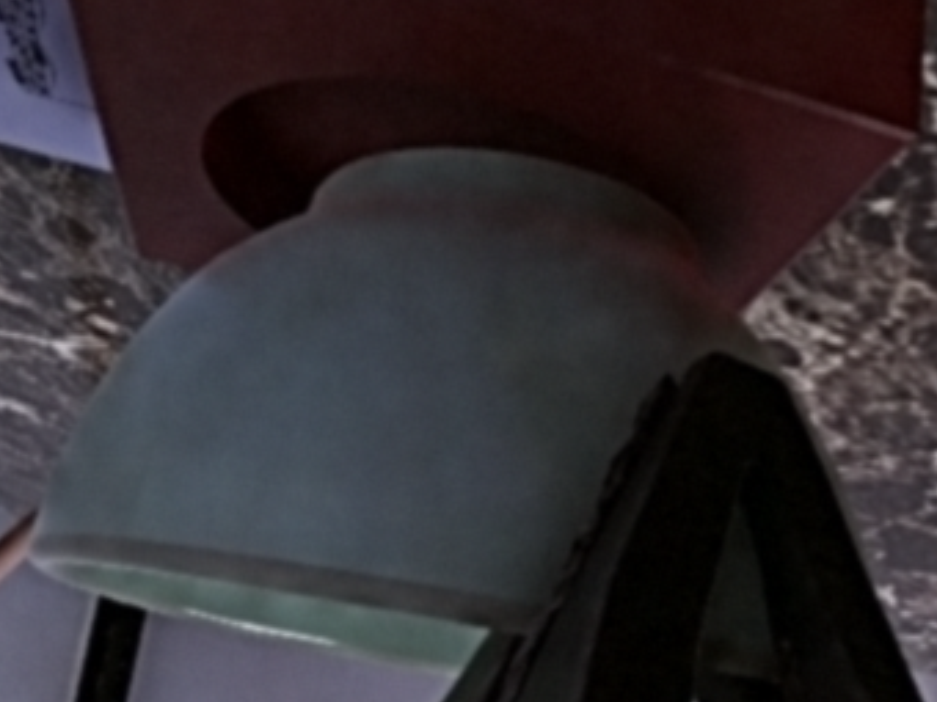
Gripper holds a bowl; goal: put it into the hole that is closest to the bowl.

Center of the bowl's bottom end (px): x=504, y=235
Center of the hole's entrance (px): x=438, y=214
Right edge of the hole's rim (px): x=675, y=272
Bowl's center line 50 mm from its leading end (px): x=452, y=568
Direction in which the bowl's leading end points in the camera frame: [0.12, -0.95, 0.28]
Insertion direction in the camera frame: [0.16, -0.93, 0.33]
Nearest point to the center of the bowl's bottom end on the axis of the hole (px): x=433, y=232
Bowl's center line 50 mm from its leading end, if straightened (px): x=434, y=562
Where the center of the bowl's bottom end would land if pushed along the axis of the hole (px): x=509, y=216
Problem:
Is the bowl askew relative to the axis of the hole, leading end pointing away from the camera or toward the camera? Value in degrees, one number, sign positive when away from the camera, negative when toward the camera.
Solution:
-2.6
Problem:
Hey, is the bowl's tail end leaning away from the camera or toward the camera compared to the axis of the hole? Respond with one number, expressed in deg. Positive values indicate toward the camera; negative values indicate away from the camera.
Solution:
-2.6
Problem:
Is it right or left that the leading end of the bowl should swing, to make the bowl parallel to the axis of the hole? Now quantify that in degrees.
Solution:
Right, 3.2°
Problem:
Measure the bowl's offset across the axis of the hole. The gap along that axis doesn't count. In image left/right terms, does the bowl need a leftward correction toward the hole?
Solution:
Yes
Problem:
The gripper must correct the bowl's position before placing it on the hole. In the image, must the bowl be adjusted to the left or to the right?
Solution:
To the left
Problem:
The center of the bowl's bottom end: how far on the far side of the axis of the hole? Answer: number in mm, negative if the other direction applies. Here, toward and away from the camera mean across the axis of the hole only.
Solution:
-5.0
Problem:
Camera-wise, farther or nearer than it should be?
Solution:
Nearer
